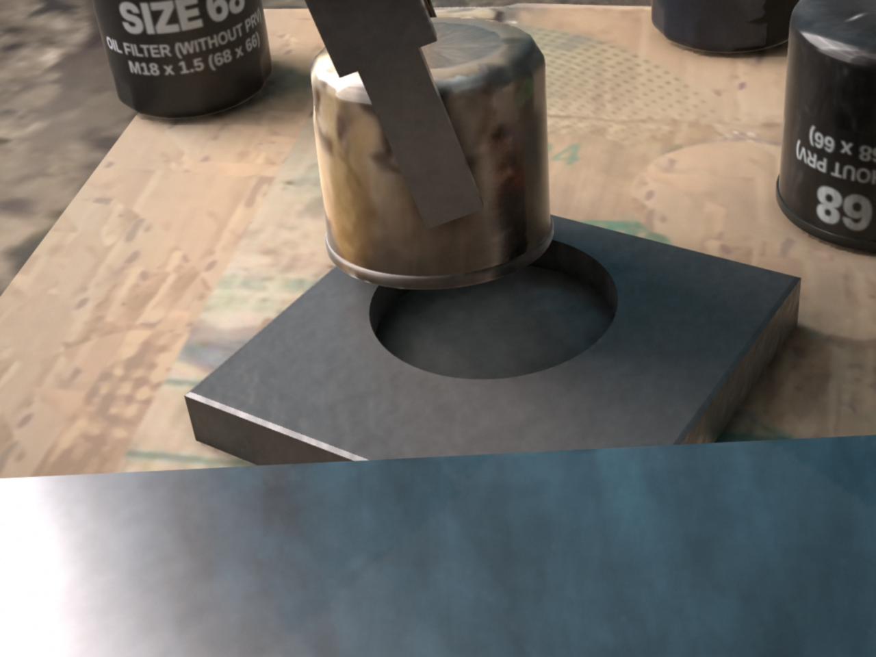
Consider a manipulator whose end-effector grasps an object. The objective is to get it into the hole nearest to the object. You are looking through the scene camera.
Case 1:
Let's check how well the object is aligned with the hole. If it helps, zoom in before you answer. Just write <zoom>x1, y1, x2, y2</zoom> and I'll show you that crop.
<zoom>210, 0, 740, 530</zoom>
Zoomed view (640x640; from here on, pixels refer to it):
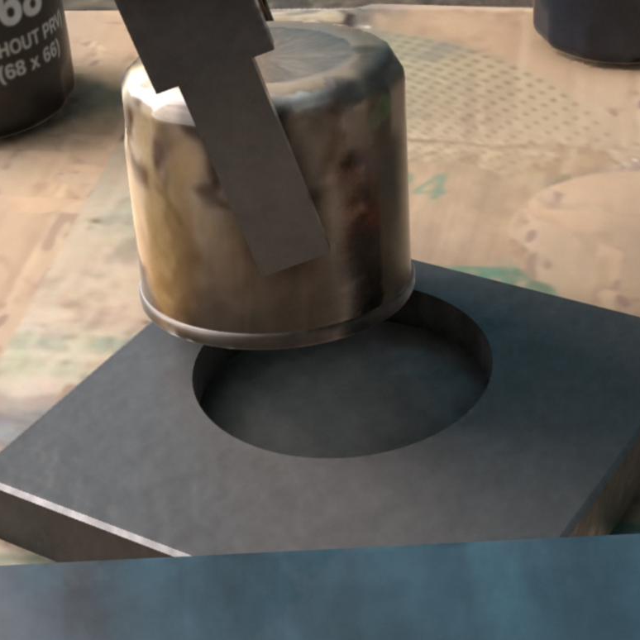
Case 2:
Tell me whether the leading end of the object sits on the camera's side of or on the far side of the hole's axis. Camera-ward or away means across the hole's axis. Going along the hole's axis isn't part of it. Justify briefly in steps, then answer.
Bottom at (277, 291), hole at (341, 364)
Gap along the axis ≈ 11.3 mm
Pushed straight in, it lands at (281, 329)
Its miss has a component of 40.0 px away from the camera
Scale that way ≈ 2.3 px/mm
Offset = 40.0 / 2.3 = 17.4 mm
Answer: far side
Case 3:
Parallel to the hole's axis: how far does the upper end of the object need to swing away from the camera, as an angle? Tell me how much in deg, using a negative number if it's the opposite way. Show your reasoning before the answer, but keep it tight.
Bottom at (277, 291)
50 mm back along its center line: (262, 97)
If it were straight, that would be at (257, 108)
The difference has a component of 12.3 px away from the camera
At about 1.94 px/mm, that's 12.3 / 1.94 = 6.3 mm
Its upper end leans asin(6.3 / 50) = 7° that way, so its bottom points towards the camera
Answer: -7
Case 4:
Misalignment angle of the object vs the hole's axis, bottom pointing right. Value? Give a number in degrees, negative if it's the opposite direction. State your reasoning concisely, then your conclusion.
Bottom at (277, 291)
50 mm back along its center line: (262, 97)
If it were straight, that would be at (257, 108)
The difference has a component of 5.4 px right
At about 4.34 px/mm, that's 5.4 / 4.34 = 1.2 mm
Its upper end leans asin(1.2 / 50) = 1° that way, so its bottom points left
Answer: -1
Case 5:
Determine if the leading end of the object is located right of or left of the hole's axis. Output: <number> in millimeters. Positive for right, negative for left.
-13.8
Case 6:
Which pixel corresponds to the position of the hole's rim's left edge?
(192, 378)
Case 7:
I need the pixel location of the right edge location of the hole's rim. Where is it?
(491, 349)
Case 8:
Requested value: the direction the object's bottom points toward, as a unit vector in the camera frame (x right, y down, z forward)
[0.07, 0.87, 0.48]
